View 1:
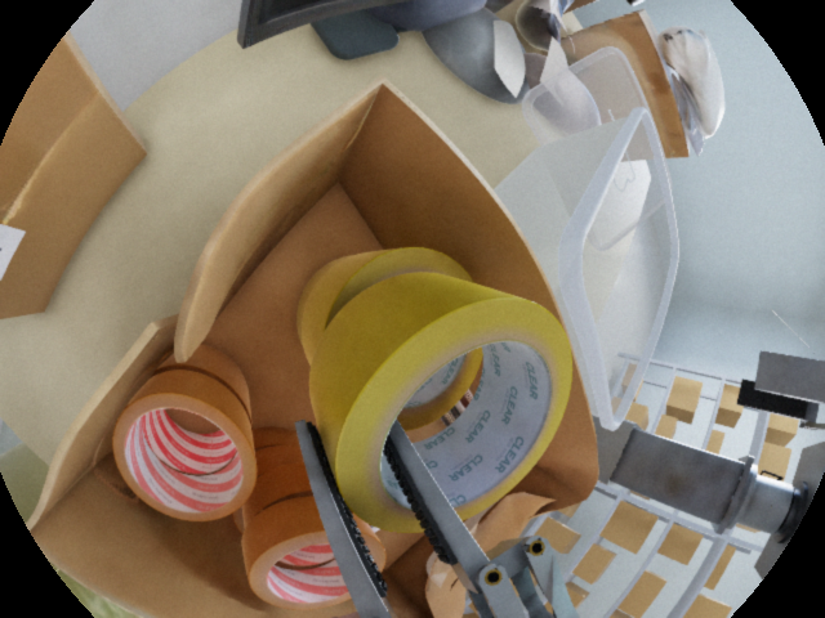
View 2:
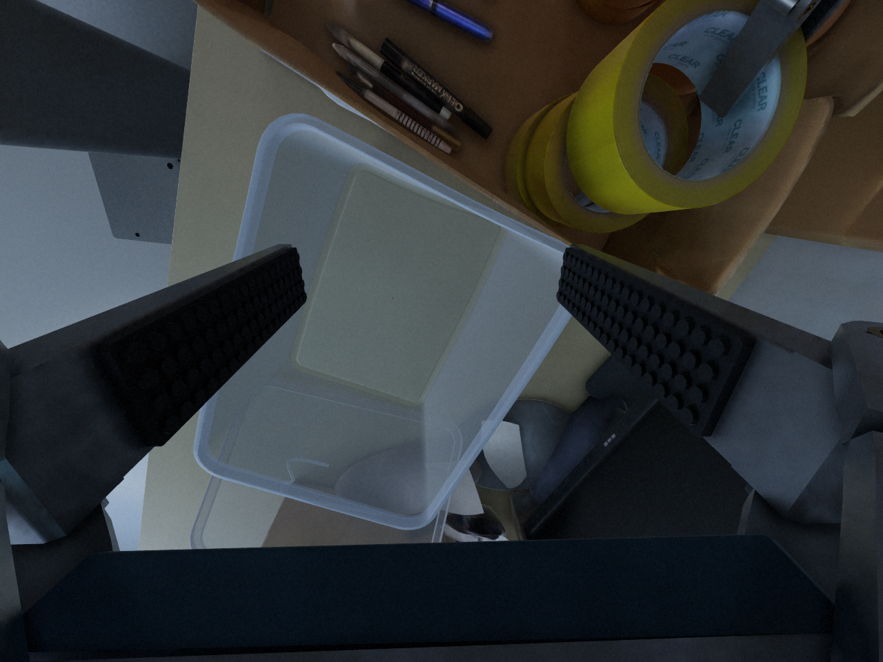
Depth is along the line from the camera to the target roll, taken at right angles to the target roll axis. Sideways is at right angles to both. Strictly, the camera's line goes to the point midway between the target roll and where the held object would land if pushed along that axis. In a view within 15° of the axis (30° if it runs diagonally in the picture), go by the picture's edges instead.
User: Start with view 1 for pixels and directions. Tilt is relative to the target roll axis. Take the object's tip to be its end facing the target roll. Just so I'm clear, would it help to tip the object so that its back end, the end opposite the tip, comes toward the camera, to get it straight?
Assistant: No

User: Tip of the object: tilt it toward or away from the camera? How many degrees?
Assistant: Toward, 2°

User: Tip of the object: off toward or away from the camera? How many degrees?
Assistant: Away, 2°

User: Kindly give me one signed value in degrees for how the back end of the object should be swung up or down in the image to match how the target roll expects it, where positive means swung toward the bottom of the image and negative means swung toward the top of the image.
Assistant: -9°

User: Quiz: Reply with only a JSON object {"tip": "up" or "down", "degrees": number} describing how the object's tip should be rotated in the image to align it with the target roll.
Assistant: {"tip": "down", "degrees": 9}

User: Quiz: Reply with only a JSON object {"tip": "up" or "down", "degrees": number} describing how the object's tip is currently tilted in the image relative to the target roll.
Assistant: {"tip": "up", "degrees": 9}

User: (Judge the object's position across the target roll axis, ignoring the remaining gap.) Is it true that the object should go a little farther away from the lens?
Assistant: Yes

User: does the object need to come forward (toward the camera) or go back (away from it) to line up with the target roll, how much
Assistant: back, 4.2 mm

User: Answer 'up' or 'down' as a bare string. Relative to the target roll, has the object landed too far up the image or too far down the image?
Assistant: down

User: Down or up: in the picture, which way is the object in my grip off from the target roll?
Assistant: down

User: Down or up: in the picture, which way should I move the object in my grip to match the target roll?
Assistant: up
